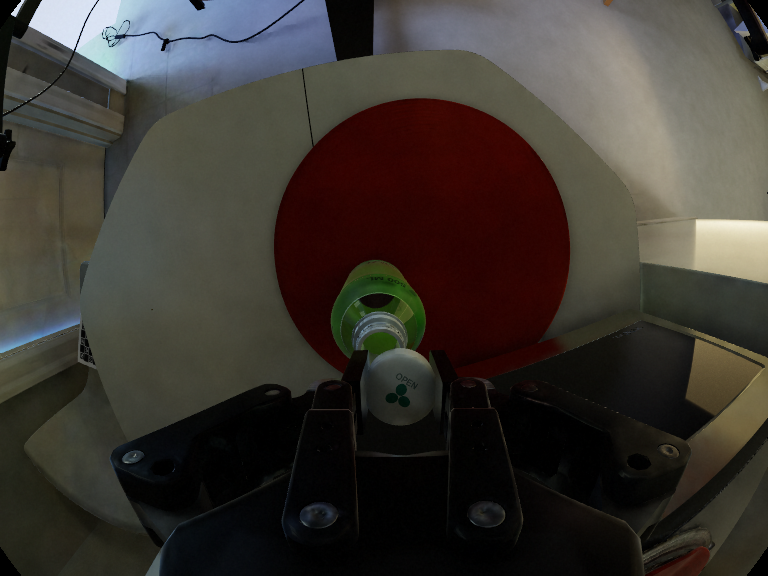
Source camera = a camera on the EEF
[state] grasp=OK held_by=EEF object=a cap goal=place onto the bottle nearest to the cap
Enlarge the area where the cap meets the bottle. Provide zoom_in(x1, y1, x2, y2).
zoom_in(310, 300, 440, 430)
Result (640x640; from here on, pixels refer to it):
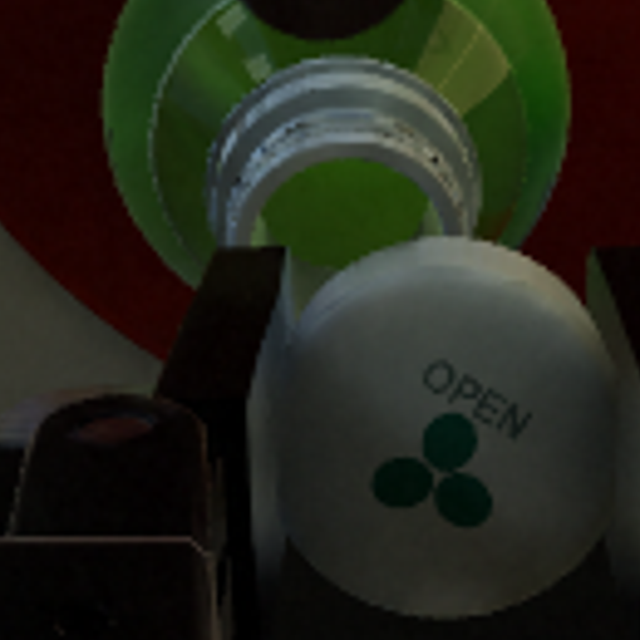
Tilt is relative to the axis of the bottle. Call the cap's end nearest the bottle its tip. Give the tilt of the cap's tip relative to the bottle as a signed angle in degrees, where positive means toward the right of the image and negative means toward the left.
+3°
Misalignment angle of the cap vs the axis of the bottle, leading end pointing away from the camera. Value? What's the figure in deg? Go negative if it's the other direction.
12
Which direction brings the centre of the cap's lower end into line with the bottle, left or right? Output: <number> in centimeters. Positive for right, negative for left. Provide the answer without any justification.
-0.72
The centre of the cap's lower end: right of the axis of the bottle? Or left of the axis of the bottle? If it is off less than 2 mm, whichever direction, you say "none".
right
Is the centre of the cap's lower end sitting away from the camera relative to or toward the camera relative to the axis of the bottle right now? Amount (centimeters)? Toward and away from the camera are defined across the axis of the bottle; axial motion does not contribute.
0.48 cm away
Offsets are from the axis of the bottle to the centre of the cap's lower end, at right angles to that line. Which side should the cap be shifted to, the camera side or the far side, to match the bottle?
The camera side, 4.8 mm.
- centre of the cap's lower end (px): (444, 398)
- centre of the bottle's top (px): (348, 252)
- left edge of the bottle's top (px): (230, 268)
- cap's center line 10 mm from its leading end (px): (444, 427)
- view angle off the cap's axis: 14°
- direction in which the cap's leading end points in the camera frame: [0.05, 0.05, 1.00]
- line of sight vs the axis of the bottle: 21°
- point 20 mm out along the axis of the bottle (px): (354, 326)
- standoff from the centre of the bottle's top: 2.82 cm
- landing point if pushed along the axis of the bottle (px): (421, 284)
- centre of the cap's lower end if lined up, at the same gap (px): (357, 362)
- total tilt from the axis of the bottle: 13°
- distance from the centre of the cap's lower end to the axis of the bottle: 0.86 cm
